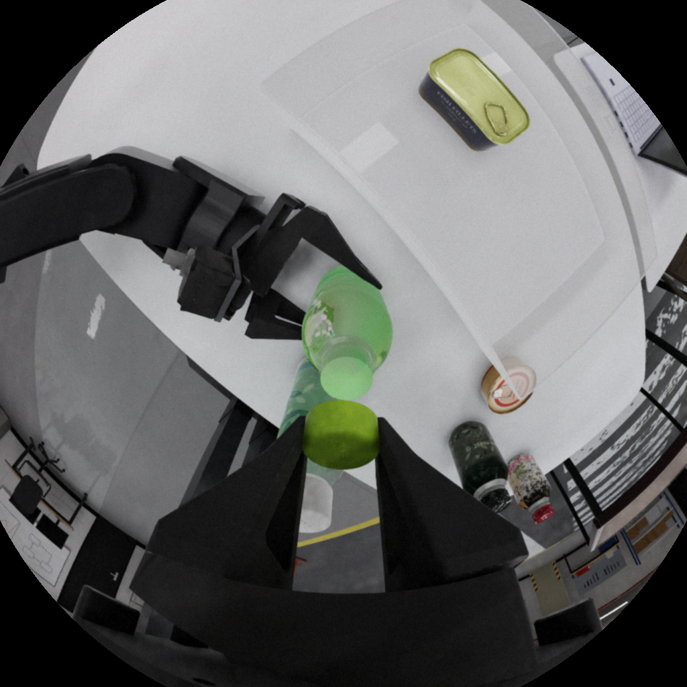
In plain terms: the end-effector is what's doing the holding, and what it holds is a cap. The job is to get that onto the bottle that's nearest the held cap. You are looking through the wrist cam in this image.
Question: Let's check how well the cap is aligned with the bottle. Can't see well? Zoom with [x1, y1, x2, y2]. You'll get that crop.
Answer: [270, 310, 420, 460]
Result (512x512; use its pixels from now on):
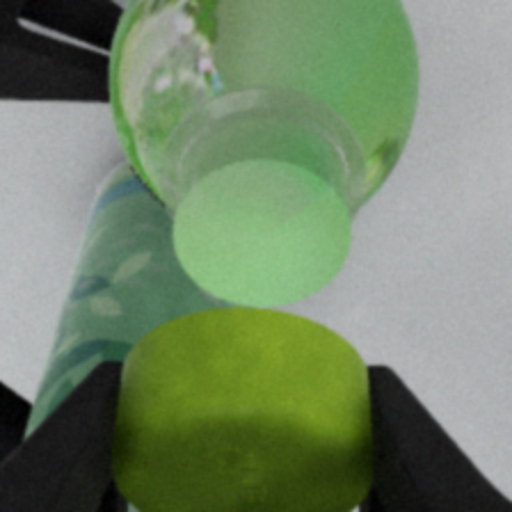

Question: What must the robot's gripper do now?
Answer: Tilt the cap's back end 8° nearer to the camera, pivoting on its leading end. Move the cap 2 mm to the right and 4 mm nearer to the camera. Then slide it straight on.
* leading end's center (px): (245, 392)
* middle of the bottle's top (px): (262, 237)
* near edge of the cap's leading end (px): (245, 307)
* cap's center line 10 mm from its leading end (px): (242, 459)
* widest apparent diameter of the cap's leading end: 249 px
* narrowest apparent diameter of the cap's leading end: 152 px
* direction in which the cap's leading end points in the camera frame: [0.03, -0.56, 0.83]
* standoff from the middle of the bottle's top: 27 mm
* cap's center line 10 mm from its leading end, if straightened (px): (243, 452)
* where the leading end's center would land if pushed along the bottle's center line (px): (248, 261)
